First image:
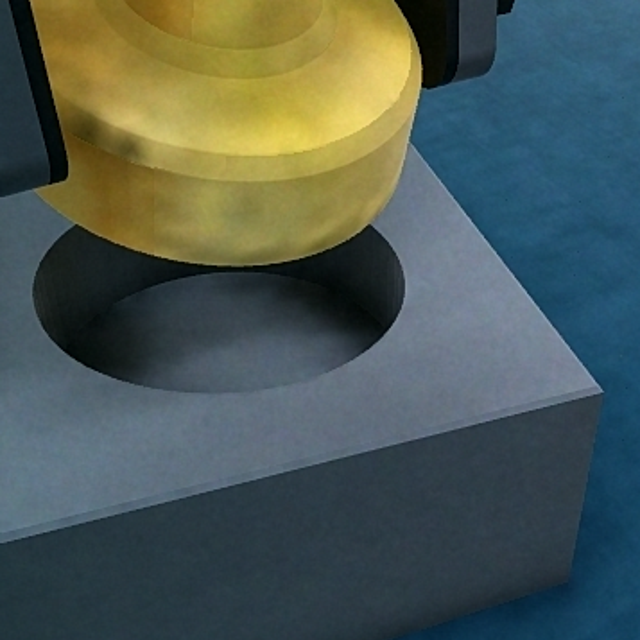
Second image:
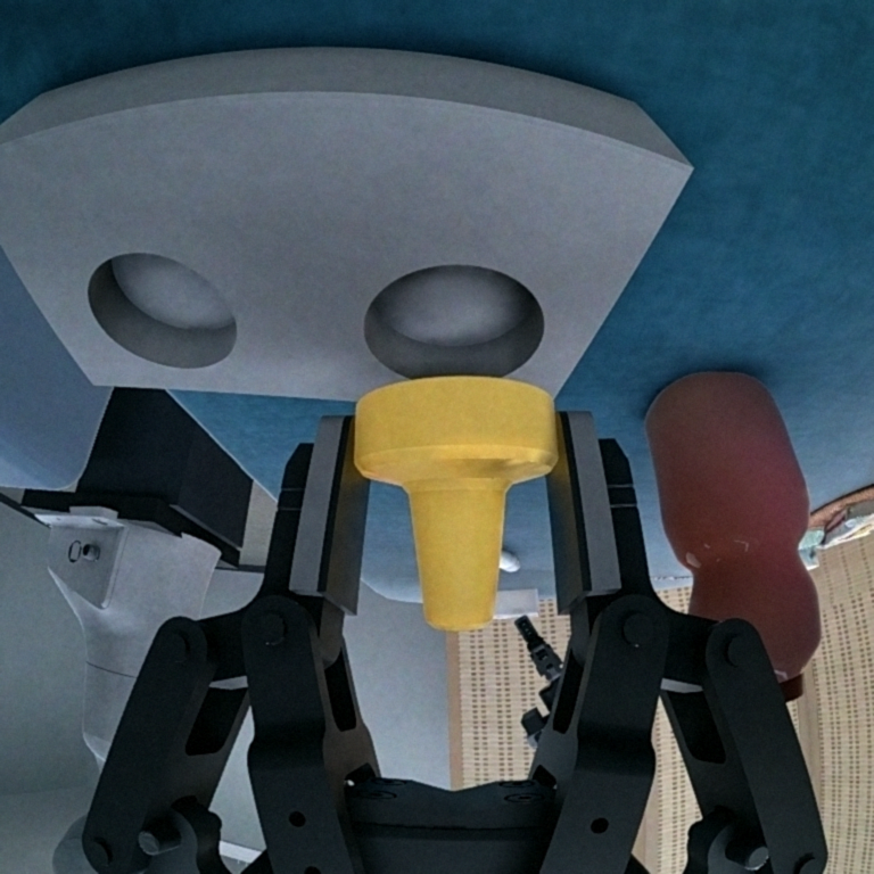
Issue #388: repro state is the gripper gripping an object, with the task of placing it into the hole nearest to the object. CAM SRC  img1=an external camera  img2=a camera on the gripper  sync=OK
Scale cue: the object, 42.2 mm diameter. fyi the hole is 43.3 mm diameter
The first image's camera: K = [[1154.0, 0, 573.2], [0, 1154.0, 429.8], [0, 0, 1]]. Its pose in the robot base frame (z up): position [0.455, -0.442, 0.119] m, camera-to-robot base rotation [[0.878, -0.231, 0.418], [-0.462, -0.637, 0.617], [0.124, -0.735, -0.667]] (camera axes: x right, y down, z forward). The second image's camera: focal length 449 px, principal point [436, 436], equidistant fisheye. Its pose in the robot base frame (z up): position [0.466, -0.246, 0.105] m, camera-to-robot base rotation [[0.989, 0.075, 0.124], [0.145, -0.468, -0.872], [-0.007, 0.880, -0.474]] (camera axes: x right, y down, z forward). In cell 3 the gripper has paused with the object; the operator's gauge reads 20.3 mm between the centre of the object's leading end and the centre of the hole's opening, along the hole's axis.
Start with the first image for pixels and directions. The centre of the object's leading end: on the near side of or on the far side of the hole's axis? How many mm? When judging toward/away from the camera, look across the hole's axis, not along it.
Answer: 0 mm

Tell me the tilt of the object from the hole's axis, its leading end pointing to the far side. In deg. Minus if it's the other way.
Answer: 15.8

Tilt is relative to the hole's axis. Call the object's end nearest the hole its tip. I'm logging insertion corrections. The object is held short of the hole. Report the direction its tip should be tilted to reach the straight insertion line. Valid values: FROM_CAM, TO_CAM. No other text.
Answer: TO_CAM

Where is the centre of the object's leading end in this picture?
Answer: [211, 124]

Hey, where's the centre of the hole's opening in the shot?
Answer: [226, 276]

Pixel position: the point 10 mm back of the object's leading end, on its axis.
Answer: [216, 52]

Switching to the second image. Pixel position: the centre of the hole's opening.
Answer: [454, 334]

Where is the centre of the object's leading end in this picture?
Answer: [455, 407]

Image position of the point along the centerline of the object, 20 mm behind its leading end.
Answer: [457, 502]

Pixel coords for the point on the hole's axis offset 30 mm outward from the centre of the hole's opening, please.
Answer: [456, 447]

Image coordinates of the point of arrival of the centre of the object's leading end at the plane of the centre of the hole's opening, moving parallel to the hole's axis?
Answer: [454, 335]

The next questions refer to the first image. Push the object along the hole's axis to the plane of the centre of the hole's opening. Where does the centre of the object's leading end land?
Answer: [225, 277]

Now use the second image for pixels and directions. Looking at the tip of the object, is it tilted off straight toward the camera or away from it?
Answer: Toward

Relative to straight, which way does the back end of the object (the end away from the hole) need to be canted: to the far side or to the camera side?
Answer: Camera side
